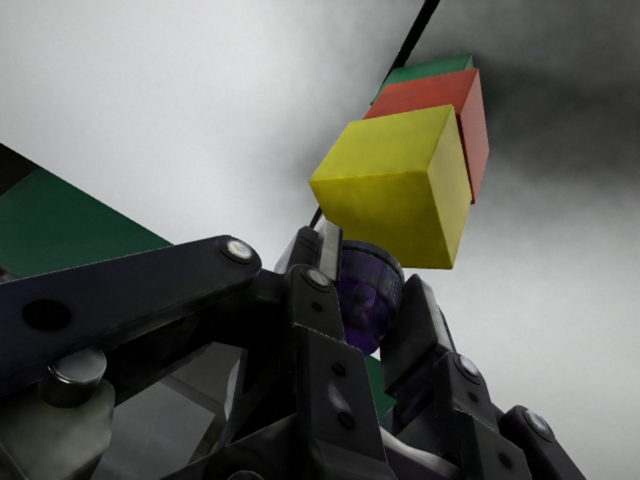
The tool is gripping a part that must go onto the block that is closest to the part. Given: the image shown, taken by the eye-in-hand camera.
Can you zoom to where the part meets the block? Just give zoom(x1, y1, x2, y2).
zoom(250, 100, 520, 370)
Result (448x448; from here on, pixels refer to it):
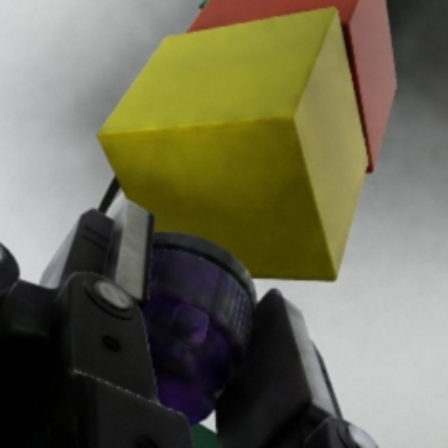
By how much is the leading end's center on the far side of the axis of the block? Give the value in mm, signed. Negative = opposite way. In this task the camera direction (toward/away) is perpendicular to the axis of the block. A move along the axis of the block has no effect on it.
-6.2
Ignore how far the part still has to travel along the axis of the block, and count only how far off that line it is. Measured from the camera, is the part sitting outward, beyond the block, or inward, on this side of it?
Inward
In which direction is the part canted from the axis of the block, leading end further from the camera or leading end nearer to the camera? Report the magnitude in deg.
7 degrees further
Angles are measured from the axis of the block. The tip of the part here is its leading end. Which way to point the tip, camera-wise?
Toward the camera.
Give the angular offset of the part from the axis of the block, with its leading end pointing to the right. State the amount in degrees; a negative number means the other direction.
-6
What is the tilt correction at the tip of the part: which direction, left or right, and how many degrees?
Right, 6°
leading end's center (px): (180, 287)
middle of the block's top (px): (216, 210)
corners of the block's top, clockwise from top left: (93, 135), (292, 115), (337, 283), (161, 277)
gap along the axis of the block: 30.7 mm
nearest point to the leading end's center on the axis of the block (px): (172, 303)
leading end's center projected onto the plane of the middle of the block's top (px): (223, 193)
